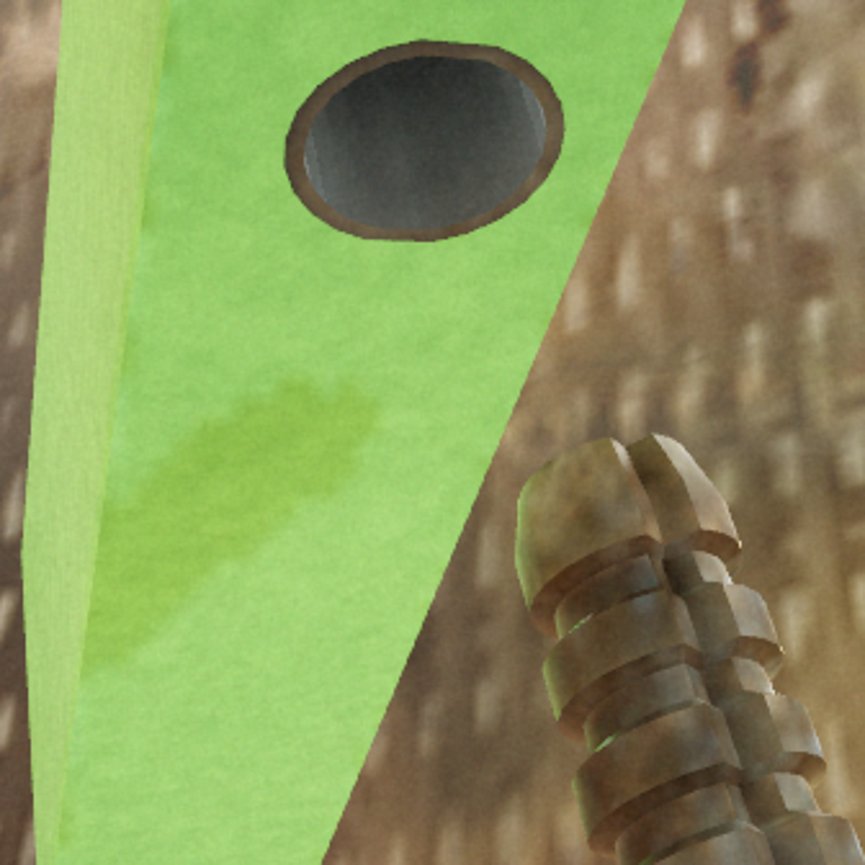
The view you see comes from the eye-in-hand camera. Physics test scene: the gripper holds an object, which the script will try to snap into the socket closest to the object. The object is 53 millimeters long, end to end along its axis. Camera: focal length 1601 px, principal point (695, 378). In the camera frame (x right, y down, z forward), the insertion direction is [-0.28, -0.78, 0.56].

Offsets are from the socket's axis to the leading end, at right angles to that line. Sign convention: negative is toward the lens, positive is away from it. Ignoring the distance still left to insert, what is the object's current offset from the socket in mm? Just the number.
8
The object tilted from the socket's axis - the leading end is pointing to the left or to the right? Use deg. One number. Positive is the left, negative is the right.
1
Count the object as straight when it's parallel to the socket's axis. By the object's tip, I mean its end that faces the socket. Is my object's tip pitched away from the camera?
No.
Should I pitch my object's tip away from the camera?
Yes.
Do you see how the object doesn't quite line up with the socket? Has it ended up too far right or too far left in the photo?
It's ended up too far right.
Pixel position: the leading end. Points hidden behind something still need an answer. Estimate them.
(601, 476)
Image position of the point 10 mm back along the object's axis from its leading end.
(673, 697)
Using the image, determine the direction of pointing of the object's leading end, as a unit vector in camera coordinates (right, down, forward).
[-0.30, -0.81, 0.51]
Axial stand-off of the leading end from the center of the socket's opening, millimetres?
12 mm
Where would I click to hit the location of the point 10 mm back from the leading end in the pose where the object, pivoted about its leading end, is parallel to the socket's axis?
(666, 693)
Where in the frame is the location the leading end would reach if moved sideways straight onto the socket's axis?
(489, 385)
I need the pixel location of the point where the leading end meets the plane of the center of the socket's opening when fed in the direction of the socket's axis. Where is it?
(535, 253)
